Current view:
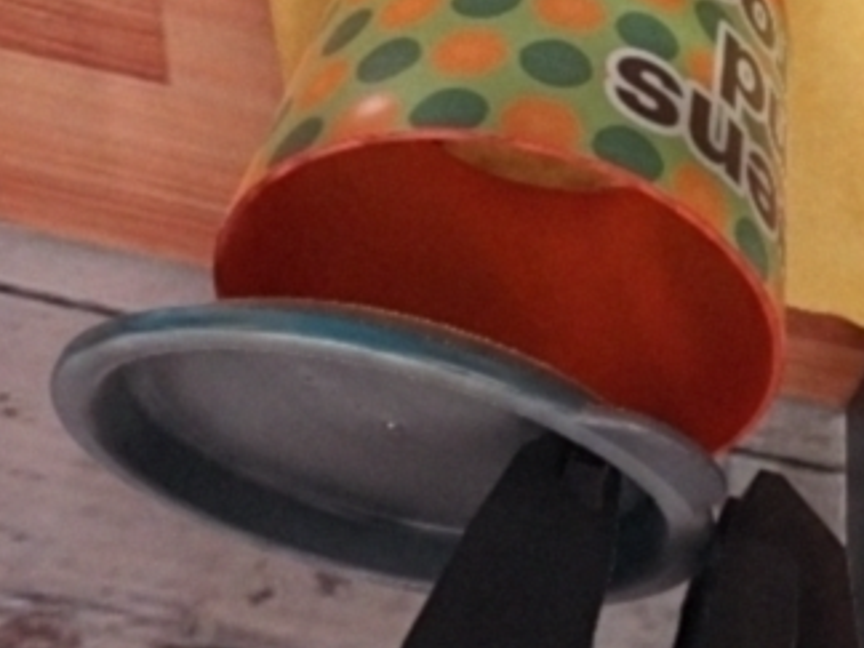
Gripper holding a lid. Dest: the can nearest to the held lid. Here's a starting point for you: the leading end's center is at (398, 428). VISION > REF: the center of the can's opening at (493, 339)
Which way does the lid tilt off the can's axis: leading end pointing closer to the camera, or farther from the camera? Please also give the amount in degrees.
Closer, 9°
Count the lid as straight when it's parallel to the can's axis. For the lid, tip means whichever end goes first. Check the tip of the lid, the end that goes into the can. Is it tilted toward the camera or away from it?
Toward the camera
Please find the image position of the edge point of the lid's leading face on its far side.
(381, 513)
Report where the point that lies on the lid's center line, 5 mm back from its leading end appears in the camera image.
(384, 475)
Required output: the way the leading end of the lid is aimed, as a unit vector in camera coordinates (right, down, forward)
[0.18, -0.76, 0.63]
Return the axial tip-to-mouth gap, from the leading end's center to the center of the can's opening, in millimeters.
12.9 mm
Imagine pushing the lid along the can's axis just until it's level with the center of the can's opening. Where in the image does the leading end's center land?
(428, 326)
